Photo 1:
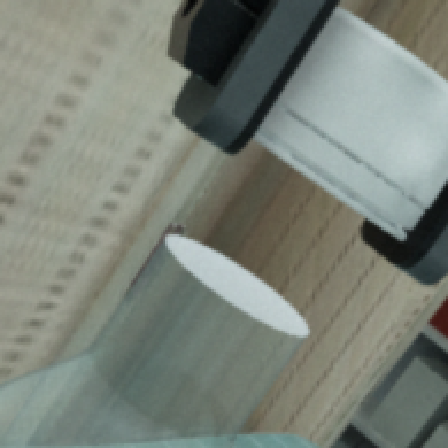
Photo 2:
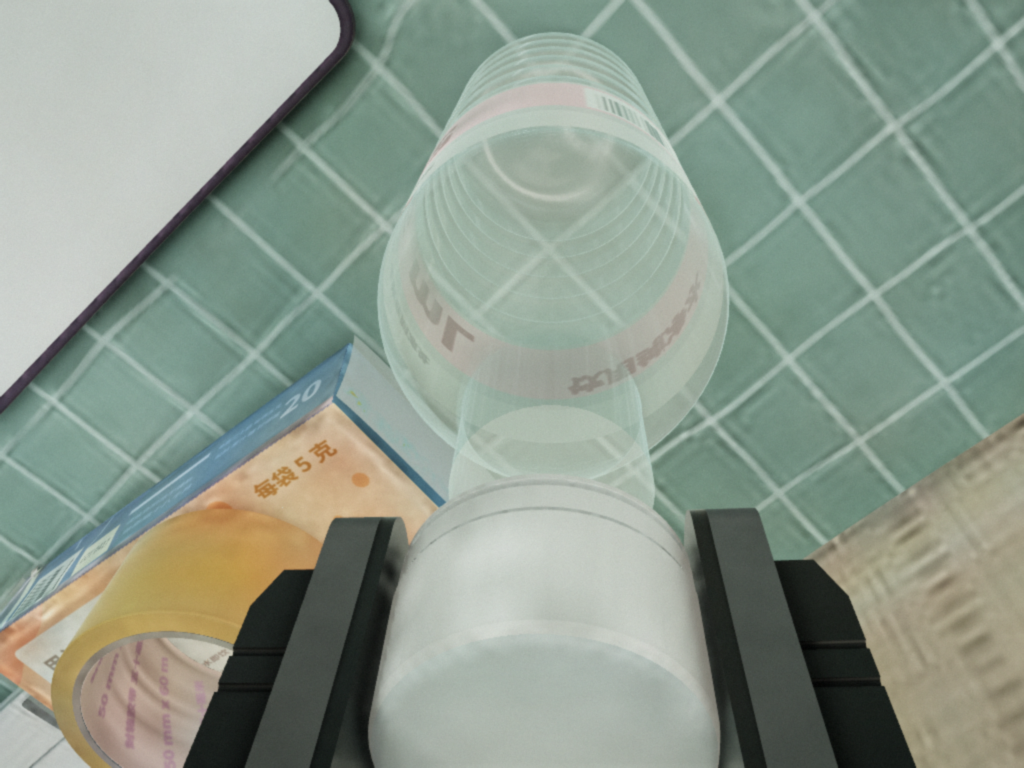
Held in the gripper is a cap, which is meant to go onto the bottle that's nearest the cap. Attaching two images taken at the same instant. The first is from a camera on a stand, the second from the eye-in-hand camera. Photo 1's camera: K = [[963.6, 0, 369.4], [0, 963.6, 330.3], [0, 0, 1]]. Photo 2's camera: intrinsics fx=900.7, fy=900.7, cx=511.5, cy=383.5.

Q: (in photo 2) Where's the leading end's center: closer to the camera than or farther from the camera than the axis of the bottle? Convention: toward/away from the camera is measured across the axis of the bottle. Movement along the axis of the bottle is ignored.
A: closer

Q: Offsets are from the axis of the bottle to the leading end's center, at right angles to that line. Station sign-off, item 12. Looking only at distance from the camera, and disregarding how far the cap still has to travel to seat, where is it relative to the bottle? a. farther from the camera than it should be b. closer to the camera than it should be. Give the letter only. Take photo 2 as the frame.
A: b

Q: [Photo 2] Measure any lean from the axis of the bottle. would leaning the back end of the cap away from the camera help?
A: no

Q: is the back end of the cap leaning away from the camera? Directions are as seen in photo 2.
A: yes

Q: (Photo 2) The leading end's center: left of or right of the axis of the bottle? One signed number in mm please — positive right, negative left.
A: -0.5
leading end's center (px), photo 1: (318, 181)
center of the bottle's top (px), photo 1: (239, 284)
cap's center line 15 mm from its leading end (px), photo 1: (376, 96)
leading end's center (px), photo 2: (546, 589)
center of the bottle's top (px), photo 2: (551, 495)
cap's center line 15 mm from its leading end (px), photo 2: (544, 705)
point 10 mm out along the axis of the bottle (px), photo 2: (550, 544)
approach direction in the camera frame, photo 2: [0.04, -0.46, 0.89]
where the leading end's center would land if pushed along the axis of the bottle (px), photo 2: (547, 484)
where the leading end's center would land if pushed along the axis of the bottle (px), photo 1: (243, 290)

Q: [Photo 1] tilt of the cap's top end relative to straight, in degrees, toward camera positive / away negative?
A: -3°

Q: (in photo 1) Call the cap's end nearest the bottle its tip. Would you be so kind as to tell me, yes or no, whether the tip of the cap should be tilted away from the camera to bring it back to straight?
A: Yes
